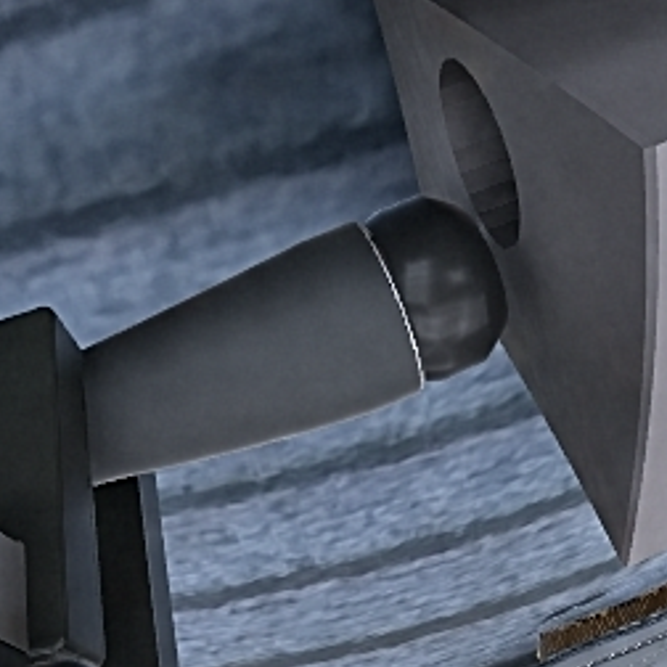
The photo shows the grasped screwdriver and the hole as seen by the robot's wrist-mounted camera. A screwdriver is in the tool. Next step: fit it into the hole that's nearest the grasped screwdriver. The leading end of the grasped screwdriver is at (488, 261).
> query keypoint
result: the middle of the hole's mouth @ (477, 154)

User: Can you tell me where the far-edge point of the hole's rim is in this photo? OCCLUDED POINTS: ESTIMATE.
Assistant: (457, 167)

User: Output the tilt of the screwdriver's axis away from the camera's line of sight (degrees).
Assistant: 74 deg

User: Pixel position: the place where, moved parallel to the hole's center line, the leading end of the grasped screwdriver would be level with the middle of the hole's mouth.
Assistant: (512, 252)

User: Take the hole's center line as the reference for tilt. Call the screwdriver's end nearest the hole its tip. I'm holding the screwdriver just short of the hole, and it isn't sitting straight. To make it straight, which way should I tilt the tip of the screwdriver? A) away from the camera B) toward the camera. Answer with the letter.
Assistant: B

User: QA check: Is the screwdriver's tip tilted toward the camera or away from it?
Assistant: The tip is tilted 3° away from the camera.

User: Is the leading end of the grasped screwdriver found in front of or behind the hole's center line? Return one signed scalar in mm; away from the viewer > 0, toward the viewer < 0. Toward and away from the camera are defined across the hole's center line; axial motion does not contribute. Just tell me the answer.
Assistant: -1.2
